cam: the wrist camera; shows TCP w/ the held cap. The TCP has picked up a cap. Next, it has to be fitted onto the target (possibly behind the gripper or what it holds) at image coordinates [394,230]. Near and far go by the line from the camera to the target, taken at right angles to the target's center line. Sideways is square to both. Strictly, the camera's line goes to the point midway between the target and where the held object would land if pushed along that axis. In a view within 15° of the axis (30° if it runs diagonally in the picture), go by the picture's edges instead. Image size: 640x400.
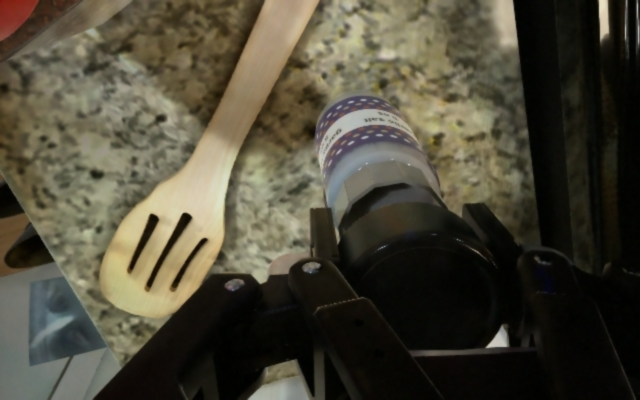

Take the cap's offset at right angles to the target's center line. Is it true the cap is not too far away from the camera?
Yes
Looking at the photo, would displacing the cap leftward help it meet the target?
No
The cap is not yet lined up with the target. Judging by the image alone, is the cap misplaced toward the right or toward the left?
Toward the left
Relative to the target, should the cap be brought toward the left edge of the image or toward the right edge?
It should be brought toward the right edge.
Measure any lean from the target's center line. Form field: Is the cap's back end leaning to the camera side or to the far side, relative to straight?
The back end leans 3° to the camera side.
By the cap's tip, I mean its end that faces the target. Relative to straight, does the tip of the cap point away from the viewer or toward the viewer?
away
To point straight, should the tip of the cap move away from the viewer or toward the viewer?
toward
